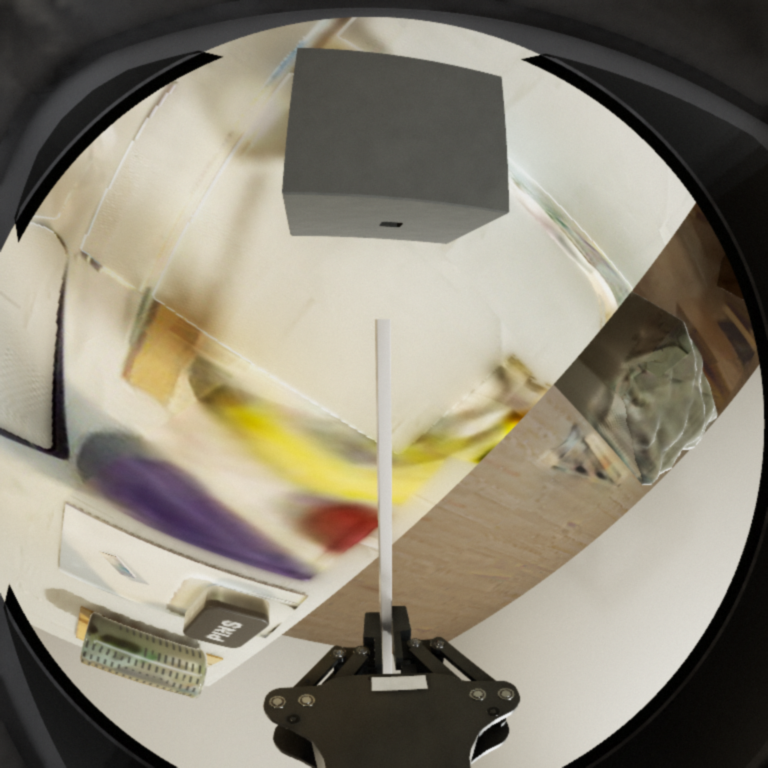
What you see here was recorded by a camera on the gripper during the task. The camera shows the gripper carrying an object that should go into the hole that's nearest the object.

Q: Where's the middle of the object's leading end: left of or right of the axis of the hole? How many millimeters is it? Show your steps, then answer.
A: Leading end at (382, 319), hole at (391, 224)
Gap along the axis ≈ 34.3 mm
Pushed straight in, it lands at (384, 229)
Its miss has a component of 6.0 px left
Scale that way ≈ 2.74 px/mm
Offset = 6.0 / 2.74 = 2.2 mm
Final answer: 2.2 mm left
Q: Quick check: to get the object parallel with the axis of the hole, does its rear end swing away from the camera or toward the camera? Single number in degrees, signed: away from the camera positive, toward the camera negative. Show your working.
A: Leading end at (382, 319)
50 mm back along its center line: (383, 448)
If it were straight, that would be at (379, 448)
The difference has a component of 0.2 px away from the camera
At about 0.8 px/mm, that's 0.2 / 0.8 = 0.2 mm
Its rear end leans asin(0.2 / 50) = 0° that way
Final answer: 0
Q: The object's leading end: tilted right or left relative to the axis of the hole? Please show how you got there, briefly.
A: Leading end at (382, 319)
50 mm back along its center line: (383, 448)
If it were straight, that would be at (379, 448)
The difference has a component of 4.4 px right
At about 2.56 px/mm, that's 4.4 / 2.56 = 1.7 mm
Its rear end leans asin(1.7 / 50) = 2° that way, so its leading end points left
Final answer: Left
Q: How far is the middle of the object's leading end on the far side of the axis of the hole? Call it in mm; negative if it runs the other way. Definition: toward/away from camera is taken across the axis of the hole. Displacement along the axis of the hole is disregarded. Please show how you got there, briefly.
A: Leading end at (382, 319), hole at (391, 224)
Gap along the axis ≈ 34.3 mm
Pushed straight in, it lands at (384, 229)
Its miss has a component of 4.7 px away from the camera
Scale that way ≈ 0.63 px/mm
Offset = 4.7 / 0.63 = 7.5 mm
Final answer: 7.5
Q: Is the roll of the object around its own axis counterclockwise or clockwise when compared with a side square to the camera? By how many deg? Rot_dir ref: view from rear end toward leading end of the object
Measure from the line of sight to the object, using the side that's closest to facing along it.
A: Unclear from this view: somewhere between 13° clockwise and 20° counterclockwise. A closer look or another angle would help.
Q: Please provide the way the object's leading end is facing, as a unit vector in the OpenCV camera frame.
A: [-0.01, -0.99, -0.16]
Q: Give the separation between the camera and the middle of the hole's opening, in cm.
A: 14.5 cm
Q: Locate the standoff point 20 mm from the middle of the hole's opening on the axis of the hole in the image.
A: (389, 279)
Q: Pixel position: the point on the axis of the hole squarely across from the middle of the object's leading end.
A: (388, 319)
